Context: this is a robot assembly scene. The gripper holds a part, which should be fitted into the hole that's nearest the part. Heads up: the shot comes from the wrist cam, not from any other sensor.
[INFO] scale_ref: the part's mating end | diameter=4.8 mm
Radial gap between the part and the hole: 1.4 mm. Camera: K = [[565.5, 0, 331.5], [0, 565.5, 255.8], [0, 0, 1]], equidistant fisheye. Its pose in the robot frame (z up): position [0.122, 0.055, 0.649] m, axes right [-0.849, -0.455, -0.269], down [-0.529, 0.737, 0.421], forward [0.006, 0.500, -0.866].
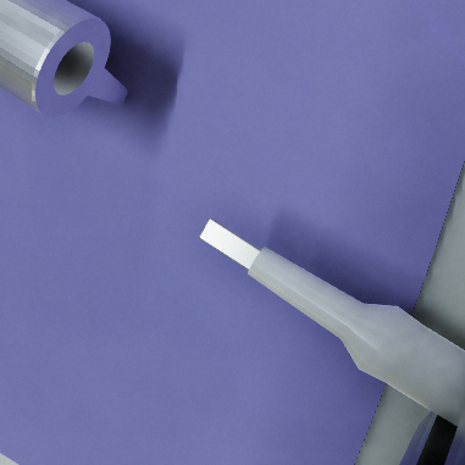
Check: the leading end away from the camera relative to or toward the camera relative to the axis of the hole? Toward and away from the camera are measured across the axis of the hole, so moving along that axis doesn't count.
Away
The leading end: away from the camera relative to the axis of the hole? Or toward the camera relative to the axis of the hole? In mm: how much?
Away, 5.8 mm
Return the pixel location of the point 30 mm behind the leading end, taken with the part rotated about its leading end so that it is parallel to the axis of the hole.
(407, 353)
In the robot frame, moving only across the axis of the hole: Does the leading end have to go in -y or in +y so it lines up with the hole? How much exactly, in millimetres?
-y, 10.0 mm
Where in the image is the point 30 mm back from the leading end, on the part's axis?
(406, 355)
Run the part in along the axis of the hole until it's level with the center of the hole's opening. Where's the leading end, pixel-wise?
(59, 132)
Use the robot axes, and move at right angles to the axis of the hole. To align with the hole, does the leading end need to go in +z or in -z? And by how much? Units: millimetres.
+z, 0.7 mm
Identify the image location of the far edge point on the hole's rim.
(85, 77)
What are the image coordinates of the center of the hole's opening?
(74, 68)
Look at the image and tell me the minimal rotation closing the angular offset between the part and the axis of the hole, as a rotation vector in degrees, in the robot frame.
[0, -1, 0]
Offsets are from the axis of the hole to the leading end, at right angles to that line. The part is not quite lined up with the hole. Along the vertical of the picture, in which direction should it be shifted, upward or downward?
Upward
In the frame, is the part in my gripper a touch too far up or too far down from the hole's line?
down
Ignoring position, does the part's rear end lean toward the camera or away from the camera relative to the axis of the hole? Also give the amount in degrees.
Toward, 1°
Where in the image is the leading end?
(205, 227)
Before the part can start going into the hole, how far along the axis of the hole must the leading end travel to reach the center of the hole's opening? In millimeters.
25.2 mm
